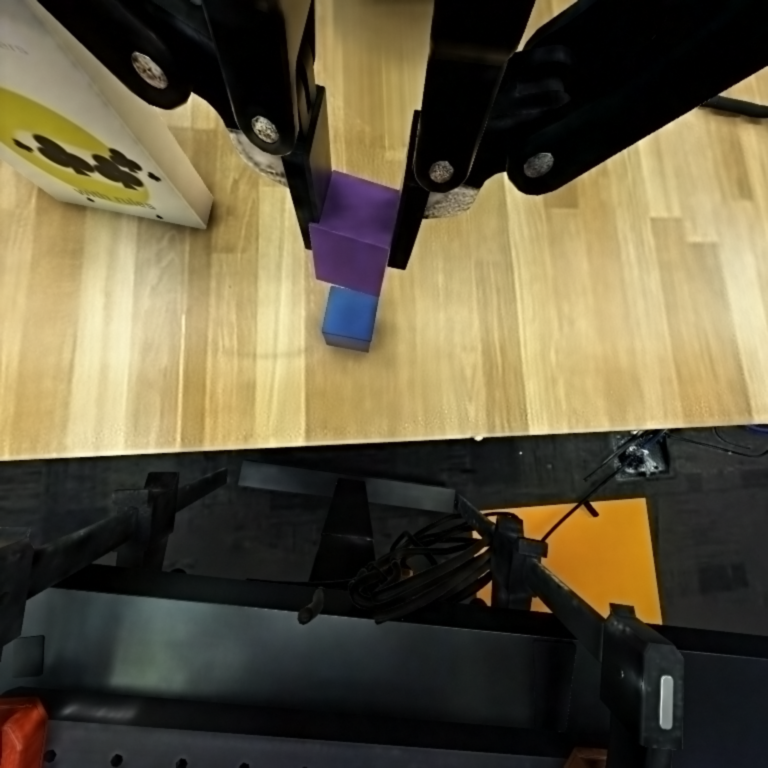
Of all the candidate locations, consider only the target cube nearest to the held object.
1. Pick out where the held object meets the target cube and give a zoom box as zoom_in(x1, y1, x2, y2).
zoom_in(260, 140, 460, 340)
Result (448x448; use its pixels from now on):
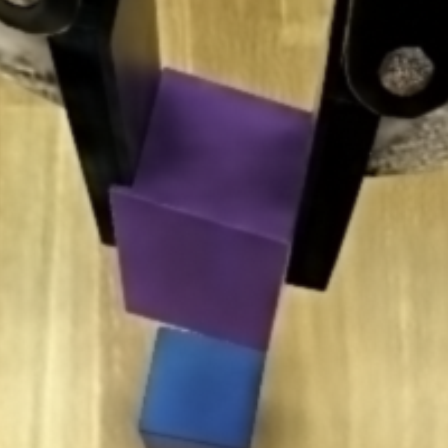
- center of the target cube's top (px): (203, 387)
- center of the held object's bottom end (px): (215, 277)
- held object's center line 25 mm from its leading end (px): (223, 152)
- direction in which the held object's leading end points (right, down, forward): [-0.14, 0.32, 0.94]
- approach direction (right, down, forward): [-0.10, 0.12, 0.99]
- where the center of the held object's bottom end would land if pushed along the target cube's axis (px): (214, 353)
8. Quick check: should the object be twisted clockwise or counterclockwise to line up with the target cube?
counterclockwise
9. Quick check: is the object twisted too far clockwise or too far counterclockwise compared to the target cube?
clockwise
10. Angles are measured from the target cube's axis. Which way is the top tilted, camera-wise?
Away from the camera.
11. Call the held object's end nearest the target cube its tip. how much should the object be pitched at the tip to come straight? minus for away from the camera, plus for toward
-12°
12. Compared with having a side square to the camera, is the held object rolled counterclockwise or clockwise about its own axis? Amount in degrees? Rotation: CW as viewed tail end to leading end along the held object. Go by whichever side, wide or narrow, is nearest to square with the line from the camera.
clockwise, 12°
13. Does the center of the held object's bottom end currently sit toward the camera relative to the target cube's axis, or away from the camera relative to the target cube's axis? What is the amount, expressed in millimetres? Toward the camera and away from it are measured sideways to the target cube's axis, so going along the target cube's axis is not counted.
away, 8.3 mm
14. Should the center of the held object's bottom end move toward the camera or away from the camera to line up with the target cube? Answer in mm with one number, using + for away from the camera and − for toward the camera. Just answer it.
-8.3
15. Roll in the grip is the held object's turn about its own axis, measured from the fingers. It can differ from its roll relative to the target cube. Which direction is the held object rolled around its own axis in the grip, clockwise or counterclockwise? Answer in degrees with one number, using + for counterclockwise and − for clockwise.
-6
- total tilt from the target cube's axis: 12°
